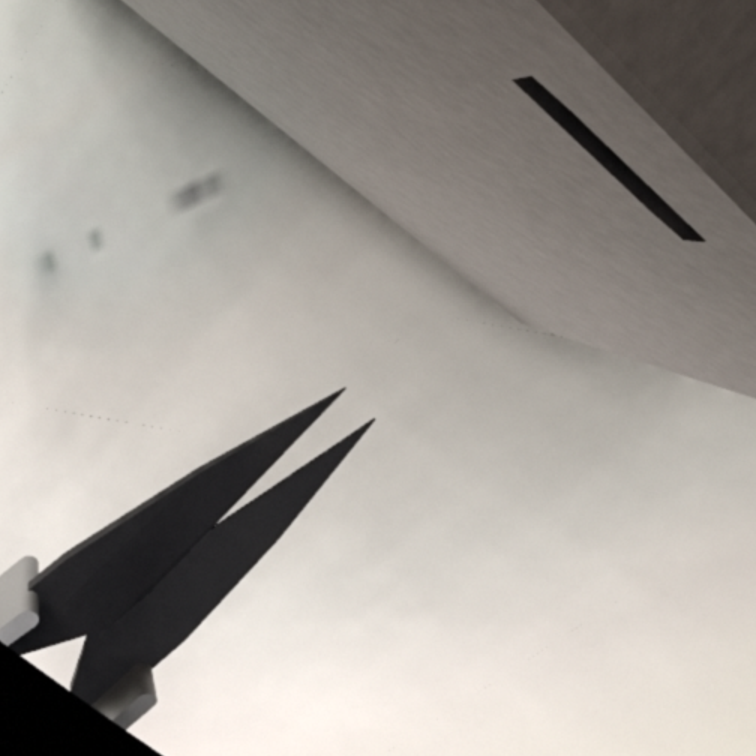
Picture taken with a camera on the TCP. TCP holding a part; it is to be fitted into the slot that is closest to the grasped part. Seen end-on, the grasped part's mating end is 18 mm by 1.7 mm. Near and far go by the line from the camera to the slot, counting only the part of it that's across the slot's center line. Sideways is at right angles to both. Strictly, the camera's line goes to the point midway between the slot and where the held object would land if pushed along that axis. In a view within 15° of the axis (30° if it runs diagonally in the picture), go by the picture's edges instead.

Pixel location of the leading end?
[361, 403]

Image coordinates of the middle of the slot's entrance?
[612, 163]

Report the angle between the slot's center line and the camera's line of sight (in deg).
74

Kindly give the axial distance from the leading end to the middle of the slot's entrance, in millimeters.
19.3

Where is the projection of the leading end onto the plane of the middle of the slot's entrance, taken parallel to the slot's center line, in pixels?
[582, 145]

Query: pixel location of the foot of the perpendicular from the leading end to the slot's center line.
[384, 419]

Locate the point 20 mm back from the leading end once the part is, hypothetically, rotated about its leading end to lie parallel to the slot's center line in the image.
[201, 588]

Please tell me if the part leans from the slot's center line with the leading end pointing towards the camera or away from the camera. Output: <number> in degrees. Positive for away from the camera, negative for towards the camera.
-1

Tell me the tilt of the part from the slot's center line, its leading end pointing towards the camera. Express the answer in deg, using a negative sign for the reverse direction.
1

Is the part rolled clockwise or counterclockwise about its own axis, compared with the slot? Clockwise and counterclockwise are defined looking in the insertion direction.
clockwise

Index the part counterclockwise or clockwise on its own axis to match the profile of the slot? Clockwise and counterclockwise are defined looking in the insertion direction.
counterclockwise

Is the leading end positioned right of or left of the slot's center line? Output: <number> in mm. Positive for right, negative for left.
-2.3

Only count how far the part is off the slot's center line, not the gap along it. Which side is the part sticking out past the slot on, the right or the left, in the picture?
left

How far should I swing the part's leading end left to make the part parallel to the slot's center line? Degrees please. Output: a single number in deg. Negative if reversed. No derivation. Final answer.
12

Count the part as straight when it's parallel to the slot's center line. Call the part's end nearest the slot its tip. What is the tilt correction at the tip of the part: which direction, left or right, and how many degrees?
Left, 12°
